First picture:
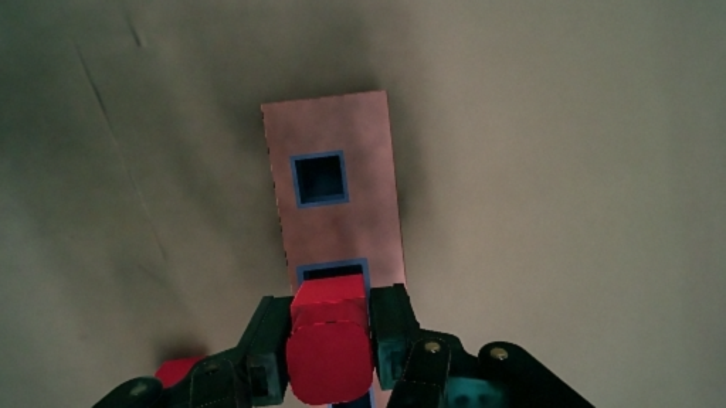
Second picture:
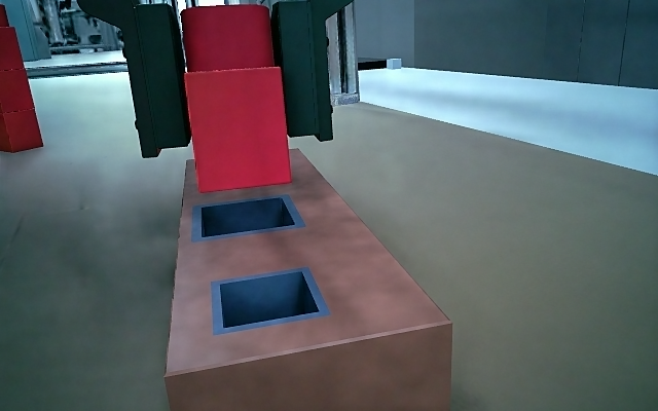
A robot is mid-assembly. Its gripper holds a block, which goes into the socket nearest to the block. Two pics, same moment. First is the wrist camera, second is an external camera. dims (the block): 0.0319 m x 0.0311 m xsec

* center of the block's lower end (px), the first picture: (336, 307)
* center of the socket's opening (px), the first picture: (336, 295)
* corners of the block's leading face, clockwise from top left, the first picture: (302, 280), (363, 273), (370, 334), (310, 341)
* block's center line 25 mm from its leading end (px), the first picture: (334, 326)
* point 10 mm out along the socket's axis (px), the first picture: (335, 304)
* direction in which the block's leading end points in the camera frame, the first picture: [-0.03, -0.04, 1.00]
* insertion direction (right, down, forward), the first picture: [-0.04, -0.18, 0.98]
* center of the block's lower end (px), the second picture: (243, 182)
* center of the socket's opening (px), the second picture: (245, 215)
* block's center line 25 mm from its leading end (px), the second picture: (235, 112)
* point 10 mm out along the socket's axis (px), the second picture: (242, 190)
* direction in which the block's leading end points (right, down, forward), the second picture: [0.08, 0.98, 0.19]
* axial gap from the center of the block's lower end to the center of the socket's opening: 13.1 mm
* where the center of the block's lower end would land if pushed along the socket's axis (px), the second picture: (247, 215)
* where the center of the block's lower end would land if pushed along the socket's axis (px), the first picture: (337, 296)
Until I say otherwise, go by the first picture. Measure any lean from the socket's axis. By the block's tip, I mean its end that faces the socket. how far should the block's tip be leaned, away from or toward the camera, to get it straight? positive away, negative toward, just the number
-8°
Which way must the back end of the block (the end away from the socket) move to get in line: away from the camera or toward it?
Away from the camera
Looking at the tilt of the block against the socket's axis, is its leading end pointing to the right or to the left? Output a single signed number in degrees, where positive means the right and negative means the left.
1
